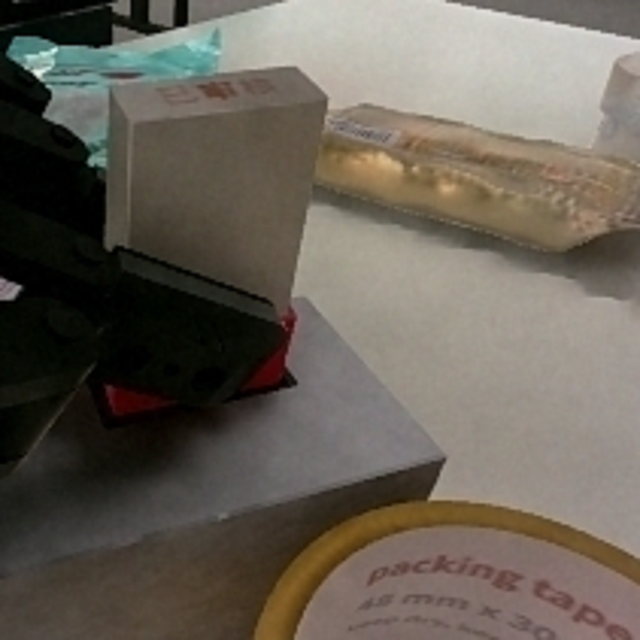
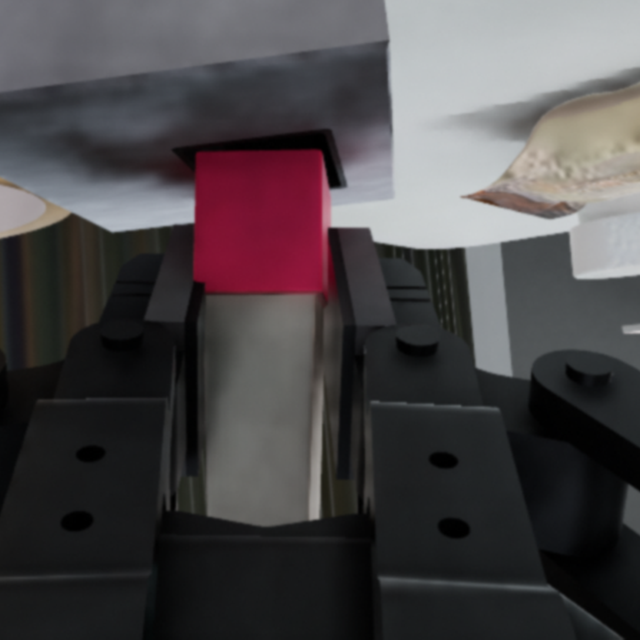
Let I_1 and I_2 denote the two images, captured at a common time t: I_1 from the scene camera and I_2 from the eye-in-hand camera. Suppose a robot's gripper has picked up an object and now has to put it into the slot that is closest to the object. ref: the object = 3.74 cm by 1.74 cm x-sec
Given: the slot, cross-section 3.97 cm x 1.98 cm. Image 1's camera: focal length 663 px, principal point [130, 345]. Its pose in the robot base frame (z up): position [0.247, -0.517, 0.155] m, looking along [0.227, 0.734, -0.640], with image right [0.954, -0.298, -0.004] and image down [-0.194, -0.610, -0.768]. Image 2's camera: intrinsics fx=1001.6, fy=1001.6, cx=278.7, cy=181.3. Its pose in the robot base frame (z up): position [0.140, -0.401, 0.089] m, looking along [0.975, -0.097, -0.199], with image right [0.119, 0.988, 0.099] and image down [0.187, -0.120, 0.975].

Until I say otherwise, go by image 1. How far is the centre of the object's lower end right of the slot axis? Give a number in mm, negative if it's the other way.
-0.2
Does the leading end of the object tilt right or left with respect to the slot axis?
left
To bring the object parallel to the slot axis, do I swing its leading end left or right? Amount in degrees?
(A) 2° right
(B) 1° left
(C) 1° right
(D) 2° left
A
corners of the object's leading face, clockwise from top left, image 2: [194, 151], [321, 148], [331, 198], [230, 200]
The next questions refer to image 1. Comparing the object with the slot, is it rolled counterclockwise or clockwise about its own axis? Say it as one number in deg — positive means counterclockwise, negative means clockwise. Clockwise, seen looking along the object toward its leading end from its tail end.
-2
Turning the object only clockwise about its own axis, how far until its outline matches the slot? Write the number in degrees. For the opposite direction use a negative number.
-2
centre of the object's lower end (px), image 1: [186, 370]
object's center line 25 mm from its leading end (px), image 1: [196, 282]
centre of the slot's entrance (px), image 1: [187, 373]
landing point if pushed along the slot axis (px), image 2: [270, 170]
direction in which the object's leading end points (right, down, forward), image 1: [-0.02, 0.70, 0.71]
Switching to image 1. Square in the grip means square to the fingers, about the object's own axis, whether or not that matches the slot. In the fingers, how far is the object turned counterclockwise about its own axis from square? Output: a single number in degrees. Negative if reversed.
+5
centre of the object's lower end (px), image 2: [270, 177]
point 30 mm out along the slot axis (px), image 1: [195, 258]
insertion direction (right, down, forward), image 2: [-0.10, -0.98, 0.20]
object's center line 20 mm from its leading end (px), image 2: [270, 307]
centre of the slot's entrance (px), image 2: [270, 170]
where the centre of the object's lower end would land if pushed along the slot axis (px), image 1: [186, 374]
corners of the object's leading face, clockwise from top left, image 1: [95, 357], [250, 328], [281, 383], [114, 417]
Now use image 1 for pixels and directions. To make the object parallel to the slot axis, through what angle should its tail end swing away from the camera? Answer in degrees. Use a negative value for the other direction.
+6
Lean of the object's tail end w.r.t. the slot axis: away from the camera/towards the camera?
towards
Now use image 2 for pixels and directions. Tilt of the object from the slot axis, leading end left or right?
right
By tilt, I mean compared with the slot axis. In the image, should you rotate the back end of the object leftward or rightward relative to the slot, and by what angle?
Rightward, 6°
